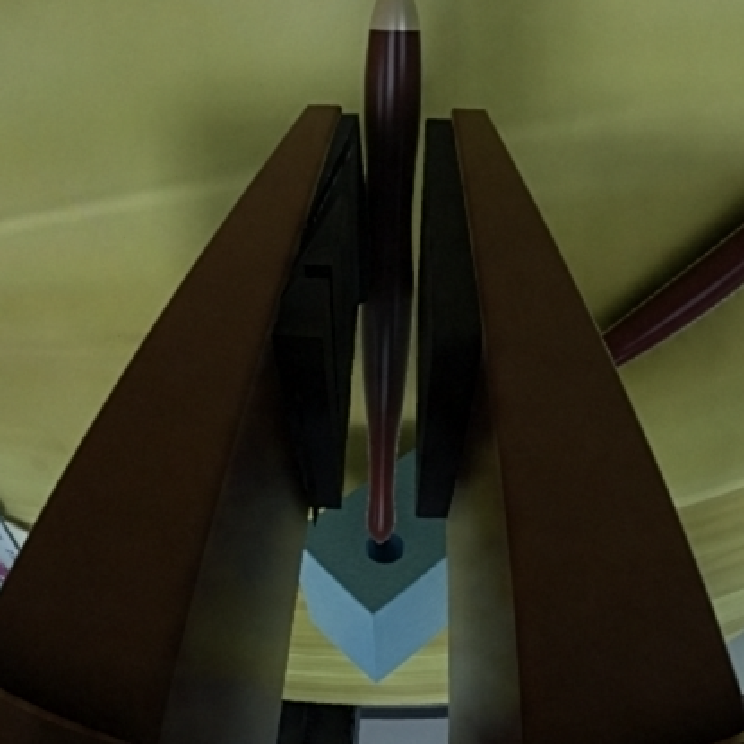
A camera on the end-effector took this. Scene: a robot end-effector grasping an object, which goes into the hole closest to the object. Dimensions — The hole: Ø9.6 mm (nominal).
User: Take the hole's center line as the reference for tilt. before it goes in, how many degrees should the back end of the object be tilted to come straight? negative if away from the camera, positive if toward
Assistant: +3°

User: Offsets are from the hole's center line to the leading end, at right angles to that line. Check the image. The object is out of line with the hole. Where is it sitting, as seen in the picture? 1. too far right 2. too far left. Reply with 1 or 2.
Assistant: 2

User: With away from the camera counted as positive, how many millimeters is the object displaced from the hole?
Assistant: -9.0 mm

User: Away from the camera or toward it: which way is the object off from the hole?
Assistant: toward
